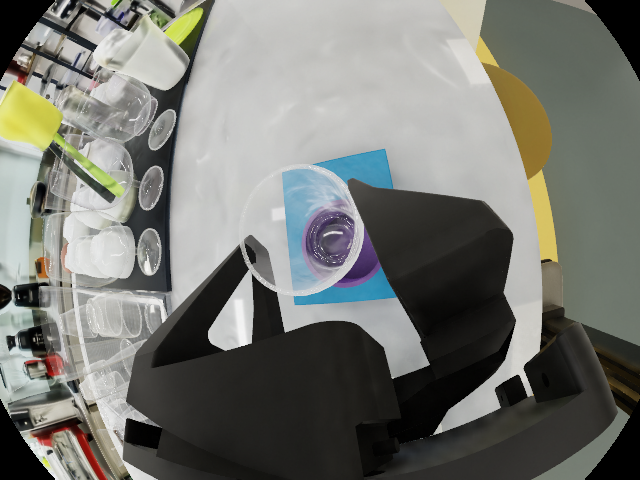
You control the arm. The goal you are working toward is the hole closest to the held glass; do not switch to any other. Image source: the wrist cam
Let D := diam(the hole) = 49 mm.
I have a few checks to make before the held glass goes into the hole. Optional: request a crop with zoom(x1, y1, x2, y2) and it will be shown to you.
zoom(280, 170, 430, 320)
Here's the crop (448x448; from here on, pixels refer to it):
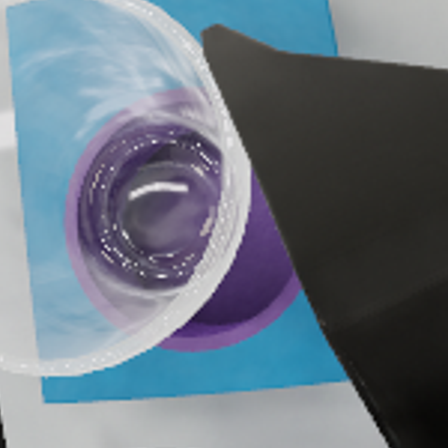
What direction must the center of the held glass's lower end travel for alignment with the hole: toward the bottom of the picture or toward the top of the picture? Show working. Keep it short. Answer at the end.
Leading end at (161, 208), hole at (187, 218)
Gap along the axis ≈ 3.0 mm
Pushed straight in, it lands at (165, 209)
Its miss has a component of 9.6 px toward the top of the picture
Scale that way ≈ 4.84 px/mm
Offset = 9.6 / 4.84 = 2.0 mm
Answer: Down
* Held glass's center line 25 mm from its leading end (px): (121, 195)
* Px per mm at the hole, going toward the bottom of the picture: 4.9
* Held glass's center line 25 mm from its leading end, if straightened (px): (121, 197)
